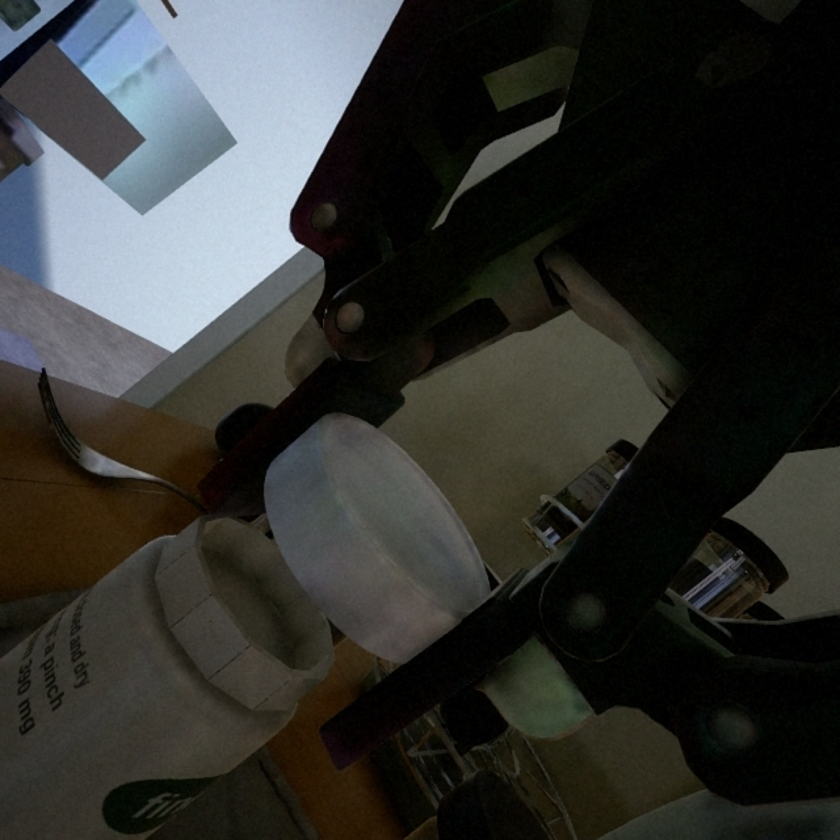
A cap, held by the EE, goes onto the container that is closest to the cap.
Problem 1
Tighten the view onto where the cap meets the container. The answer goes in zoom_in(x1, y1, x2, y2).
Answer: zoom_in(20, 340, 520, 840)
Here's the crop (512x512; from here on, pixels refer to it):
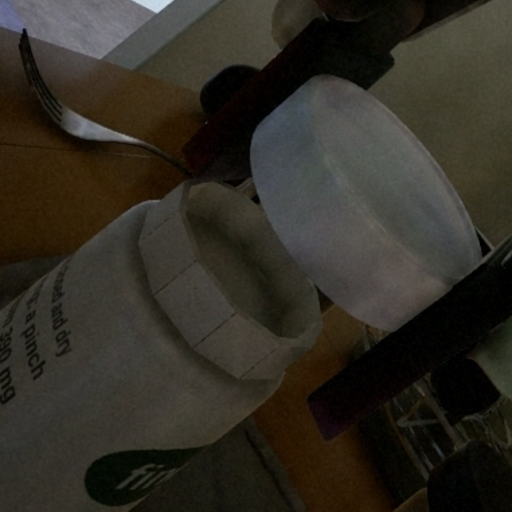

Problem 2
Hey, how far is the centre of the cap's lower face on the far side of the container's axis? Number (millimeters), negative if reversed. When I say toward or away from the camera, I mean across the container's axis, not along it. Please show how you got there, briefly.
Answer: Leading end at [347, 212], container at [256, 255]
Gap along the axis ≈ 18.3 mm
Pushed straight on, it lands at [262, 282]
Its miss has a component of 11.8 px closer to the camera
Scale that way ≈ 2.49 px/mm
Offset = 11.8 / 2.49 = 4.7 mm
So: -4.7

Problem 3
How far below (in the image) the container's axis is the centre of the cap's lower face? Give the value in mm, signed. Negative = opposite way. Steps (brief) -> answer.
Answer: Leading end at [347, 212], container at [256, 255]
Gap along the axis ≈ 18.3 mm
Pushed straight on, it lands at [262, 282]
Its miss has a component of 24.4 px down in the image
Scale that way ≈ 5.88 px/mm
Offset = 24.4 / 5.88 = 4.1 mm
So: 4.1

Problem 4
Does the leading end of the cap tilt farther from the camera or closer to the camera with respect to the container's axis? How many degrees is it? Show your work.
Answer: If it were straight, the cap would be seen about 77° from end-on
It's seen about 64° from end-on
Its tail end leans 77 - 64 = 13° closer to the camera, so its leading end points farther from the camera
So: Farther, 13°
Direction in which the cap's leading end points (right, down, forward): [-0.74, 0.64, 0.22]
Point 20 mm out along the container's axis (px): [345, 183]
